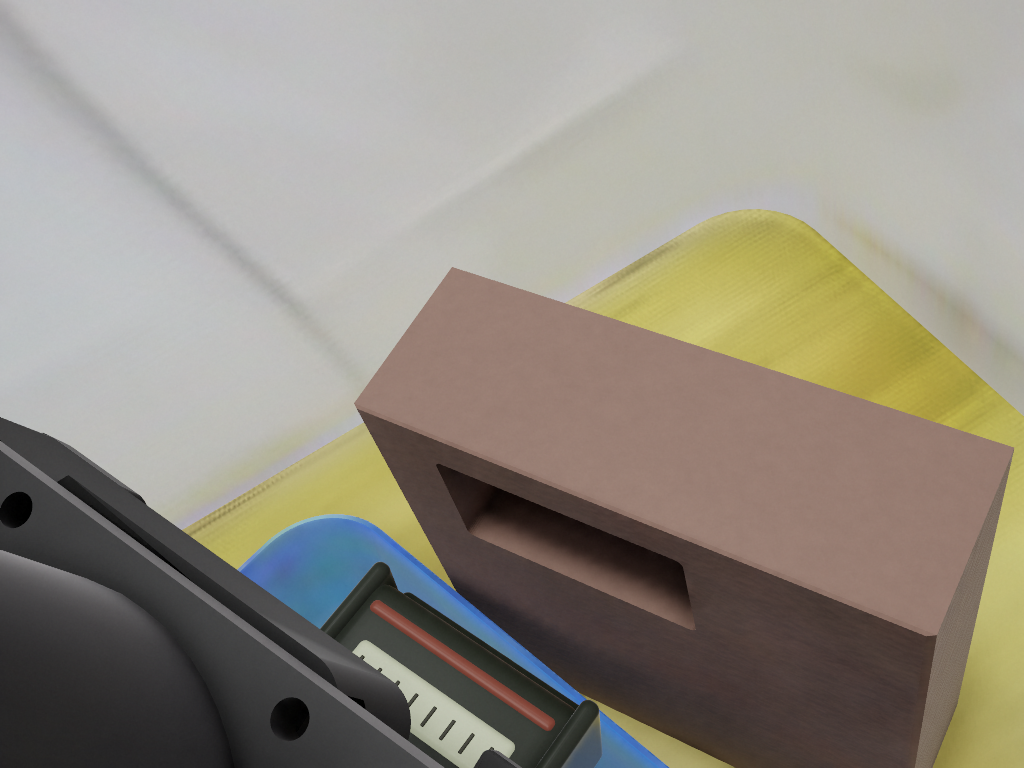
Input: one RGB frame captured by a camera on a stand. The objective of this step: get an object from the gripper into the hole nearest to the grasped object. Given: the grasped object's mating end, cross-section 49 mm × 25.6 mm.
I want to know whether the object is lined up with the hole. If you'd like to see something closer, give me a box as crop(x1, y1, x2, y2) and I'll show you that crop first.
crop(350, 278, 840, 768)
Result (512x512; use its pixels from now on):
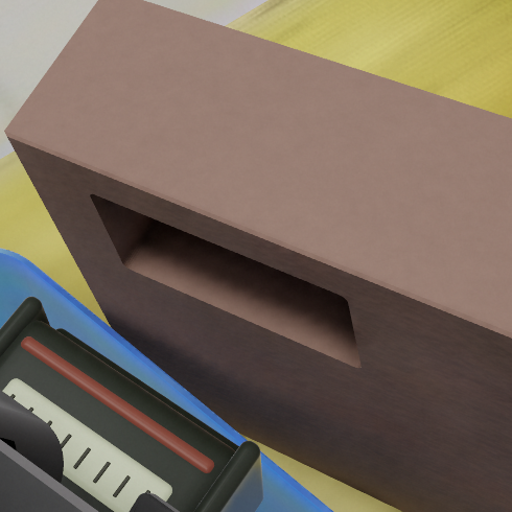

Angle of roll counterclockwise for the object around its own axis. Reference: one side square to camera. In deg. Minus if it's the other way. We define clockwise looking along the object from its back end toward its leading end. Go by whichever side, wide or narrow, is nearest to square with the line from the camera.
17.6

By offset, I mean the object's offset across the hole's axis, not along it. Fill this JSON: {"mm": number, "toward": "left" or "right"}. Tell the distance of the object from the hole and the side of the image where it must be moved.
{"mm": 1, "toward": "right"}

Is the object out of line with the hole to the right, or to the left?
left

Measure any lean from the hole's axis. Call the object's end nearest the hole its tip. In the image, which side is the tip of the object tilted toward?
Right

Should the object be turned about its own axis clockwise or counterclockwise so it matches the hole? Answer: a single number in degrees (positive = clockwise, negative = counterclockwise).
-6.9

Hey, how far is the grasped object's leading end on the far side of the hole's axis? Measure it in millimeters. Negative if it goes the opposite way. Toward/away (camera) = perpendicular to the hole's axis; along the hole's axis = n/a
2
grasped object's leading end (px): (152, 389)
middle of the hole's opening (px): (224, 281)
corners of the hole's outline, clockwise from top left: (88, 192), (347, 298), (362, 370), (124, 267)
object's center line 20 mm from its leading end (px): (81, 482)
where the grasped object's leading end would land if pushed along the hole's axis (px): (216, 280)
